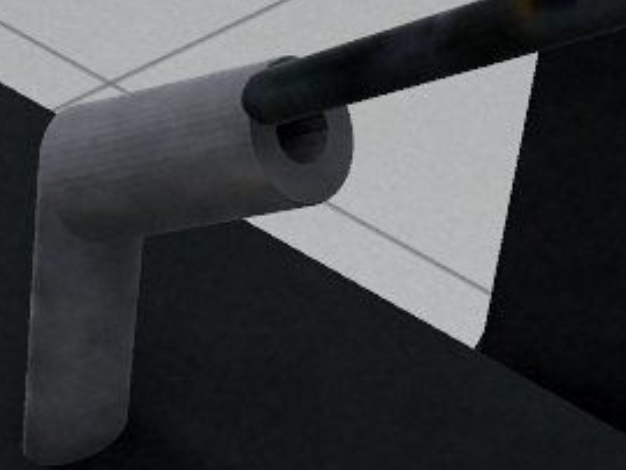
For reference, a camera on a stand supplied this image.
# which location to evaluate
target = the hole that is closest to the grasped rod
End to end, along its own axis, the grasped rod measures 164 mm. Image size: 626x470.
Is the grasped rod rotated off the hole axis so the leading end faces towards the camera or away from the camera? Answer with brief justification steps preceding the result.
Leading end at (260, 100)
50 mm back along its center line: (557, 11)
If it were straight, that would be at (595, 26)
The difference has a component of 31.4 px towards the camera
At about 5.7 px/mm, that's 31.4 / 5.7 = 5.5 mm
Its tail end leans asin(5.5 / 50) = 6° that way, so its leading end points away from the camera
Answer: away
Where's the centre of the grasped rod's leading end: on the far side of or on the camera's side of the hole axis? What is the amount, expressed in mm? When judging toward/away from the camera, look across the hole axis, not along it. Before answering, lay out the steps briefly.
Leading end at (260, 100), hole at (302, 130)
Gap along the axis ≈ 1.9 mm
Pushed straight in, it lands at (248, 103)
Its miss has a component of 46.4 px towards the camera
Scale that way ≈ 5.79 px/mm
Offset = 46.4 / 5.79 = 8.0 mm
Answer: 8.0 mm to the camera's side
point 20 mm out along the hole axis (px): (426, 104)
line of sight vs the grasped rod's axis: 40 deg
